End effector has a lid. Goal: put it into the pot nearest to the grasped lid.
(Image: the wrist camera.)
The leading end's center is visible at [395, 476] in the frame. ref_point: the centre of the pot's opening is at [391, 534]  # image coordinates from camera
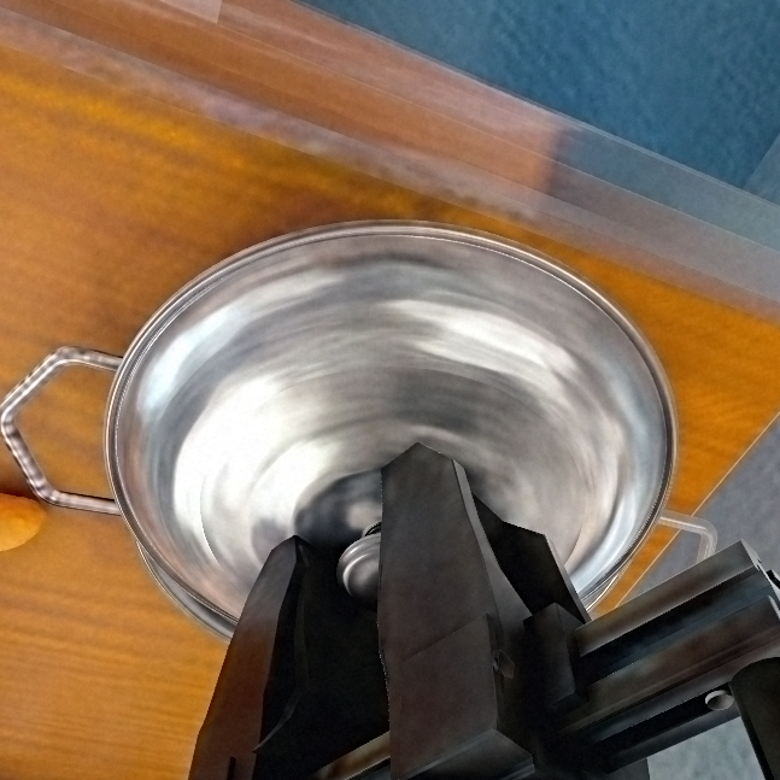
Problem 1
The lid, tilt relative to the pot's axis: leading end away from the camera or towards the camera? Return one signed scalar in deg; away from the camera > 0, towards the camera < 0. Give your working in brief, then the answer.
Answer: Leading end at [395, 476]
10 mm back along its center line: [394, 517]
If it were straight, that would be at [396, 517]
The difference has a component of 0.2 px away from the camera
At about 4.36 px/mm, that's 0.2 / 4.36 = 0.0 mm
Its back end leans asin(0.0 / 10) = 0° that way
=> 0

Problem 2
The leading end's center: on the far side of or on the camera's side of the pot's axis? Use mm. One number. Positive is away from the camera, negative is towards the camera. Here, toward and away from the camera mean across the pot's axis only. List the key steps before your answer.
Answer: Leading end at [395, 476], pot at [391, 534]
Gap along the axis ≈ 5.2 mm
Pushed straight in, it lands at [394, 457]
Its miss has a component of 76.8 px towards the camera
Scale that way ≈ 3.91 px/mm
Offset = 76.8 / 3.91 = 19.6 mm
=> -19.6

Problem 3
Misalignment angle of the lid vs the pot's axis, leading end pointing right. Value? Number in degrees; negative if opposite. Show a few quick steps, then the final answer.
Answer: Leading end at [395, 476]
10 mm back along its center line: [394, 517]
If it were straight, that would be at [396, 517]
The difference has a component of 1.2 px left
At about 6.12 px/mm, that's 1.2 / 6.12 = 0.2 mm
Its back end leans asin(0.2 / 10) = 1° that way, so its leading end points right
=> 1

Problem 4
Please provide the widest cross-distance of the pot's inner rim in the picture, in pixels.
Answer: 507 px

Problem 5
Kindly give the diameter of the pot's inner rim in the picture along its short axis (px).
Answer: 360 px

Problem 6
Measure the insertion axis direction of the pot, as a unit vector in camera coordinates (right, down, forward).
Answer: [-0.03, -0.65, 0.76]

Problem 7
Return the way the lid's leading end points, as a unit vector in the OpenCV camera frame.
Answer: [-0.01, -0.66, 0.75]

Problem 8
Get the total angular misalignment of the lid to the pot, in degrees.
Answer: 1°
